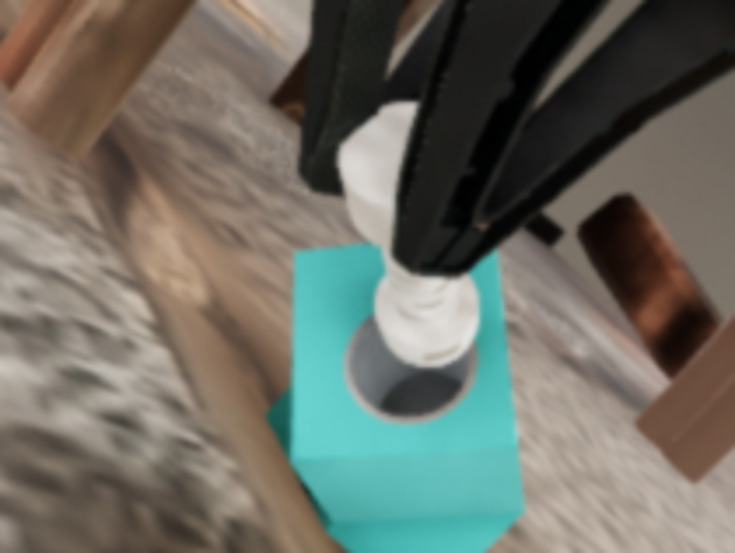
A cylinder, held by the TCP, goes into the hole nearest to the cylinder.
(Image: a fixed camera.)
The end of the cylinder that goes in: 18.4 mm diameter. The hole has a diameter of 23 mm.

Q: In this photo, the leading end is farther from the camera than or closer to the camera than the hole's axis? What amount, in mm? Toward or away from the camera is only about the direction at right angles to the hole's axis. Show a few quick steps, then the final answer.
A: Leading end at (429, 327), hole at (409, 360)
Gap along the axis ≈ 4.4 mm
Pushed straight in, it lands at (432, 338)
Its miss has a component of 16.0 px farther from the camera
Scale that way ≈ 4.69 px/mm
Offset = 16.0 / 4.69 = 3.4 mm
So: 3.4 mm farther

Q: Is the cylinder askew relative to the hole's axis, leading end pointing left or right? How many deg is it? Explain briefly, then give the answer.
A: Leading end at (429, 327)
50 mm back along its center line: (405, 161)
If it were straight, that would be at (389, 170)
The difference has a component of 18.2 px right
At about 7.01 px/mm, that's 18.2 / 7.01 = 2.6 mm
Its tail end leans asin(2.6 / 50) = 3° that way, so its leading end points left
So: 3° left

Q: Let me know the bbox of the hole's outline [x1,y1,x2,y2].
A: [350, 307, 471, 418]

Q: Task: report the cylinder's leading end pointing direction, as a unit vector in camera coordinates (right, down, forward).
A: [0.17, 0.52, 0.84]

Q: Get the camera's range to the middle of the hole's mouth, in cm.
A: 18.1 cm

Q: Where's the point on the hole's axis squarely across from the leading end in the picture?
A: (406, 350)
